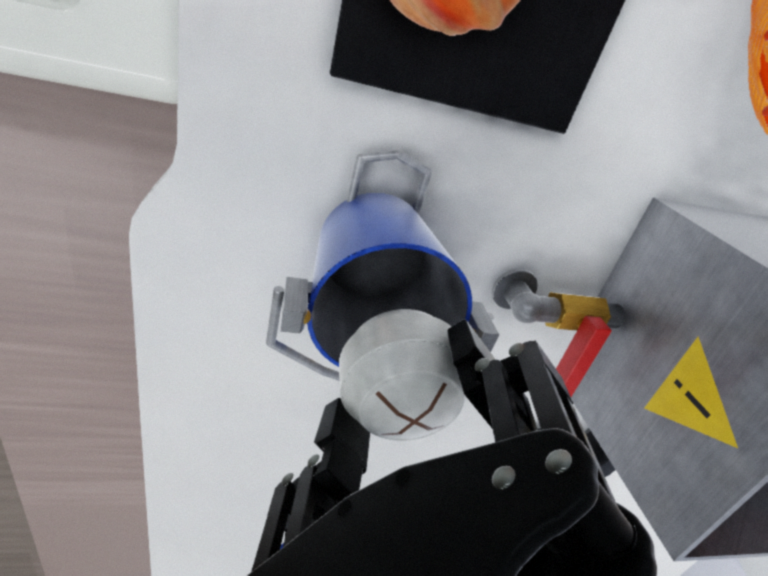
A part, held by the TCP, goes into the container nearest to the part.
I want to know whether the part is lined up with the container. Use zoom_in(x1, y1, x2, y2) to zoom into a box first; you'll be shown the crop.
zoom_in(260, 200, 510, 450)
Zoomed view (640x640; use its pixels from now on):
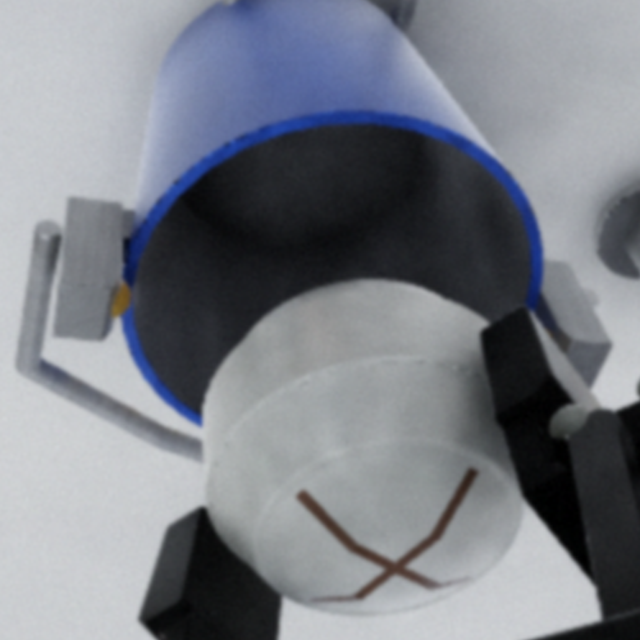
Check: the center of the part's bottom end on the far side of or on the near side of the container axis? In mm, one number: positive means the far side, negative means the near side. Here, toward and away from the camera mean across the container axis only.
+3
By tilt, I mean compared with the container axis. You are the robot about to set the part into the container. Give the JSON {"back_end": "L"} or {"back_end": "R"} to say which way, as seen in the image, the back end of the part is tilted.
{"back_end": "L"}
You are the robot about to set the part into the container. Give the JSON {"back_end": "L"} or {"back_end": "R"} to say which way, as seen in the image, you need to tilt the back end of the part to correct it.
{"back_end": "R"}
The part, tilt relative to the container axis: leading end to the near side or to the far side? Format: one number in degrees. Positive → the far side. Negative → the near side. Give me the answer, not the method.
-1.7
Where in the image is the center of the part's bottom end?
(355,374)
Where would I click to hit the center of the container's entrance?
(336,300)
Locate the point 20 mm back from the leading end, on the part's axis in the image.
(377,479)
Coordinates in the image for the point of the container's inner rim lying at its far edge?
(370,438)
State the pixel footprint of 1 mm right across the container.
6.5
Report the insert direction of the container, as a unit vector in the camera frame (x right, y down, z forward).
[-0.14, -0.56, 0.82]
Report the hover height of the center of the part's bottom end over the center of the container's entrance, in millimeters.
14
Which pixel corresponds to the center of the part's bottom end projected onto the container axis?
(351,361)
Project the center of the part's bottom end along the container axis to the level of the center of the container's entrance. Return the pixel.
(339,313)
